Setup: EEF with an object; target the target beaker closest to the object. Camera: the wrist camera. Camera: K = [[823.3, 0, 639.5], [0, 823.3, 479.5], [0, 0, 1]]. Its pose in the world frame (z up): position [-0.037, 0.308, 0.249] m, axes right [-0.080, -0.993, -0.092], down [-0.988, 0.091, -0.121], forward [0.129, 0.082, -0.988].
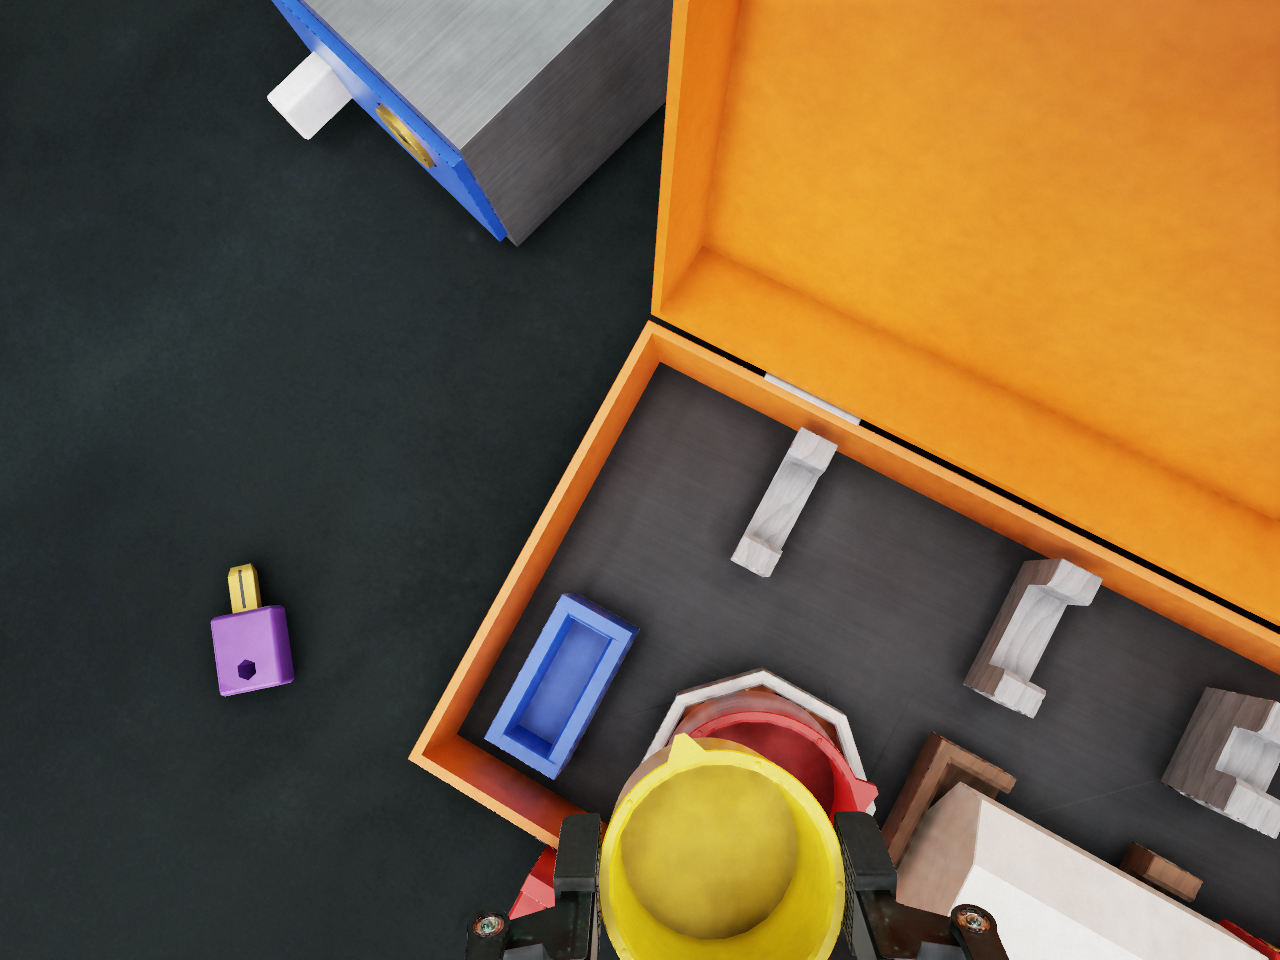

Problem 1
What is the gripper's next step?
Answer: Swing the object's rear end 5° left and 7° farther from the camera, pivoting on its leading end. Move the object 13 mm right. Then push it straight in.
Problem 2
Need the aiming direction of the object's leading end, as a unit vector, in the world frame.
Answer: [-0.12, 0.08, -0.99]
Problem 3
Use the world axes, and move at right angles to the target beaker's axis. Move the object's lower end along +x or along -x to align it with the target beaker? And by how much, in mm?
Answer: 0 mm
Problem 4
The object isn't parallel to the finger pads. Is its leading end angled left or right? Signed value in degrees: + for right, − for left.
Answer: 0
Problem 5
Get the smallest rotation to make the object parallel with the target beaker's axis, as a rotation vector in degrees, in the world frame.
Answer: [-5, -7, 0]
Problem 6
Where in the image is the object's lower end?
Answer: x=707, y=840
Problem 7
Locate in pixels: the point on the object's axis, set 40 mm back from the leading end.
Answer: x=720, y=876
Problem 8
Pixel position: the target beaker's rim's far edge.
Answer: x=764, y=926
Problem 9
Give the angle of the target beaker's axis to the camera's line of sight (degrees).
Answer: 16°
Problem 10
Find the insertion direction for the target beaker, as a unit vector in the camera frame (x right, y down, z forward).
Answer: [0.09, 0.12, 0.99]
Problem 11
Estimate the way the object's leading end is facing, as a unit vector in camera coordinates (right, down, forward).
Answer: [0.02, 0.25, 0.97]
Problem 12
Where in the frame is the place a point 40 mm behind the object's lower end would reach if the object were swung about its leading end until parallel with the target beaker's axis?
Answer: x=705, y=903
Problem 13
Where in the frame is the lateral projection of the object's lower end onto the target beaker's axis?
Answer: x=759, y=839
